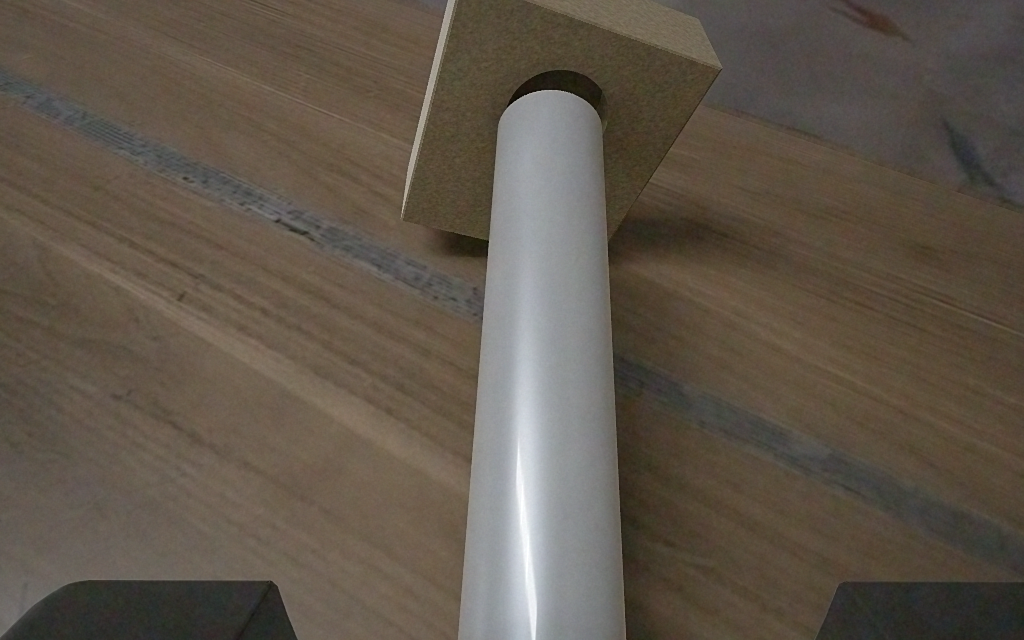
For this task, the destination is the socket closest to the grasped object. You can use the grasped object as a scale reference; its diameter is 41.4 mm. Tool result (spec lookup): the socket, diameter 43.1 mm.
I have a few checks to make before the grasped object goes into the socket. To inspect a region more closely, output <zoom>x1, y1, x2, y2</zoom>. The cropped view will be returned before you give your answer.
<zoom>300, 0, 840, 540</zoom>
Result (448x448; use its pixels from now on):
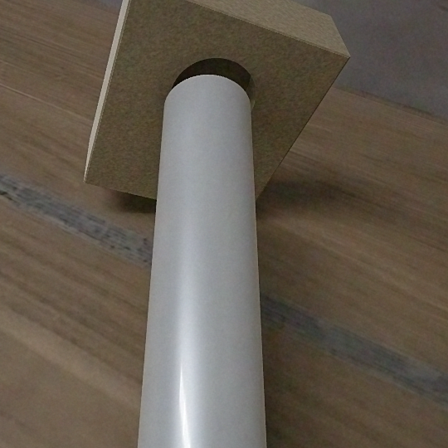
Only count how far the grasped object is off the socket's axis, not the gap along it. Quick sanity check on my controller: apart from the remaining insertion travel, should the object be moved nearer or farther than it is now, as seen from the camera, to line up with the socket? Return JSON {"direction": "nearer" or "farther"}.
{"direction": "farther"}
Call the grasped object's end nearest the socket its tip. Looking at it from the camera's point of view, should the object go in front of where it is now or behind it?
behind
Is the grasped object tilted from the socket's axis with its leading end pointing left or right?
right
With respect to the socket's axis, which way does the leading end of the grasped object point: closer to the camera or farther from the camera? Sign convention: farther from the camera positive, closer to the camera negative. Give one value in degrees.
-8.4
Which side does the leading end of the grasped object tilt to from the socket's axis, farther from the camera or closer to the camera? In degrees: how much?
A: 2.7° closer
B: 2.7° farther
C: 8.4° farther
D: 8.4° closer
D
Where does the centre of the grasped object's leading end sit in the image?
[207, 108]
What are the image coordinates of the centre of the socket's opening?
[212, 99]
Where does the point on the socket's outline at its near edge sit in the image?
[208, 58]
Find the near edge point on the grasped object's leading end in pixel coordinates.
[201, 72]
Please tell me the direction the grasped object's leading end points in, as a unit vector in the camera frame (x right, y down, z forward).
[0.04, -0.88, 0.48]
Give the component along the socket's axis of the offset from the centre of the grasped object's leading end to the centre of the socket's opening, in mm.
11 mm
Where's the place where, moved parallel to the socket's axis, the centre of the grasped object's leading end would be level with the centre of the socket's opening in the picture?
[205, 95]
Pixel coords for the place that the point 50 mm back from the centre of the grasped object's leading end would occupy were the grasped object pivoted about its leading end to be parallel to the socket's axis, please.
[215, 178]
